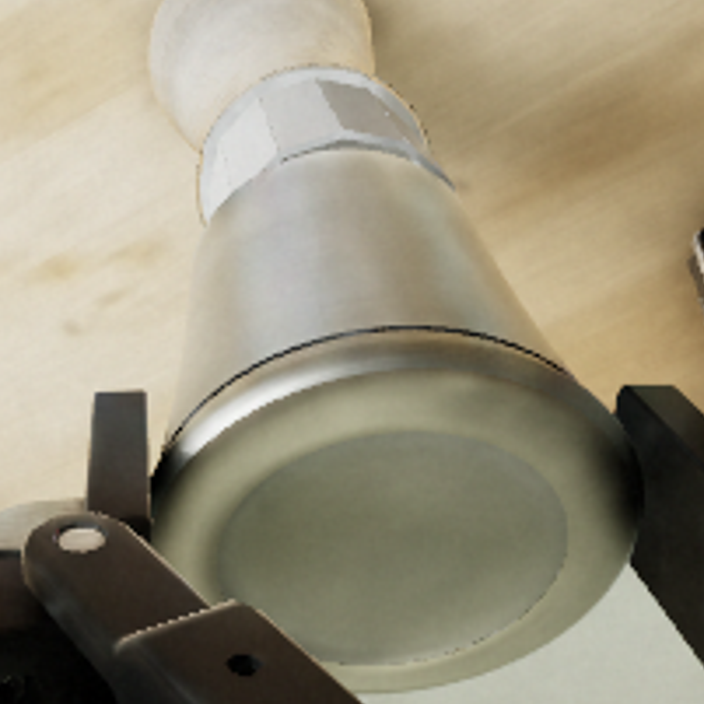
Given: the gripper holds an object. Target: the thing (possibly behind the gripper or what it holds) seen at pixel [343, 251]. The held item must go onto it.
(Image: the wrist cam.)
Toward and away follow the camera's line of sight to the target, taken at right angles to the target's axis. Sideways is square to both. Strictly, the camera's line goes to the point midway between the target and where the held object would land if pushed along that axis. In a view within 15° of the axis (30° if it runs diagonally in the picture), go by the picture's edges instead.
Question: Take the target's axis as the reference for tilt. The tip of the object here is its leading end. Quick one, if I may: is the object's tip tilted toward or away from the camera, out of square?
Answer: Toward

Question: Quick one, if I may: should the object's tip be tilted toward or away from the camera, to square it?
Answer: Away

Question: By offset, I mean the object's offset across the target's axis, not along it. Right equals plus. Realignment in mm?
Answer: 3.1 mm

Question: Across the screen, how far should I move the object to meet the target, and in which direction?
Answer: 3.1 mm to the right

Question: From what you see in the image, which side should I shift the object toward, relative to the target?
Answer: The right

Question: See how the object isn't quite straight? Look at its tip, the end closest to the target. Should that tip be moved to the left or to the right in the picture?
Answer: Left
